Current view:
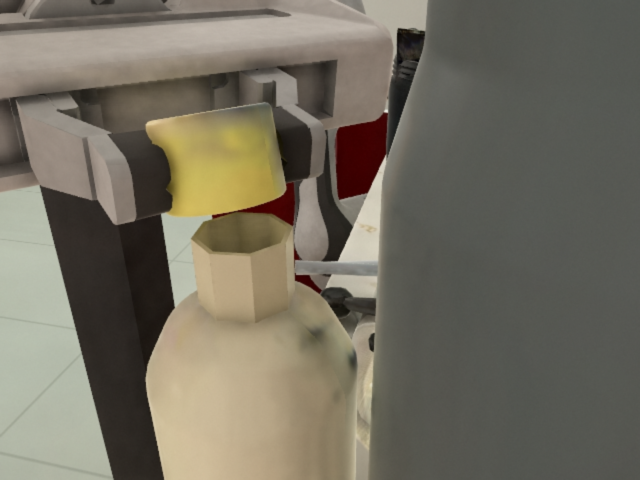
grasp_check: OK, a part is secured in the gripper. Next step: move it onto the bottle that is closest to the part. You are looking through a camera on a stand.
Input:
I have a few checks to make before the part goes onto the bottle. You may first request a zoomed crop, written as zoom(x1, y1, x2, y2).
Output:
zoom(120, 50, 360, 290)
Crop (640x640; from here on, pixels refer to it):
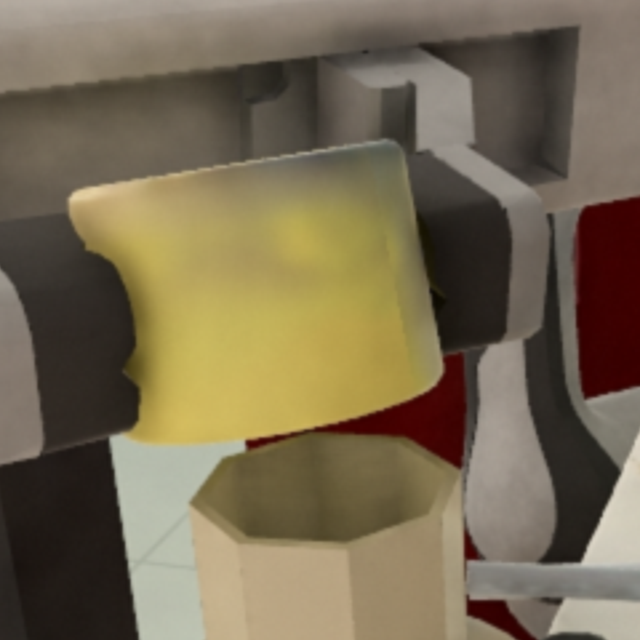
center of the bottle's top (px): [328, 486]
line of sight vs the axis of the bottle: 64°
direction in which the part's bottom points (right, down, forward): [0.15, 0.96, 0.25]
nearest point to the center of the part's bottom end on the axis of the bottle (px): [323, 420]
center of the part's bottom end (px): [285, 406]
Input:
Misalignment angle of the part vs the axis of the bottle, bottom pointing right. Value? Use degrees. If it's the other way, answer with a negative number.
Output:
+6
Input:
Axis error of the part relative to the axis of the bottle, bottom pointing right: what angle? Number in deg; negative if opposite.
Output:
+6
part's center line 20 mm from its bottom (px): [246, 214]
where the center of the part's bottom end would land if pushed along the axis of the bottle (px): [291, 471]
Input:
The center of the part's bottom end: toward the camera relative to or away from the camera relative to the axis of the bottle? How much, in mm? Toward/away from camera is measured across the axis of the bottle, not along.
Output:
away, 4.2 mm
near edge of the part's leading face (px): [280, 437]
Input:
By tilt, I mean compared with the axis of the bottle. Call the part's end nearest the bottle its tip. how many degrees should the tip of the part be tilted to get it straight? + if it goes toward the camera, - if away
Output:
-14°
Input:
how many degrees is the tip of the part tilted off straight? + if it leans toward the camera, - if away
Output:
+14°
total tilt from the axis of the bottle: 15°
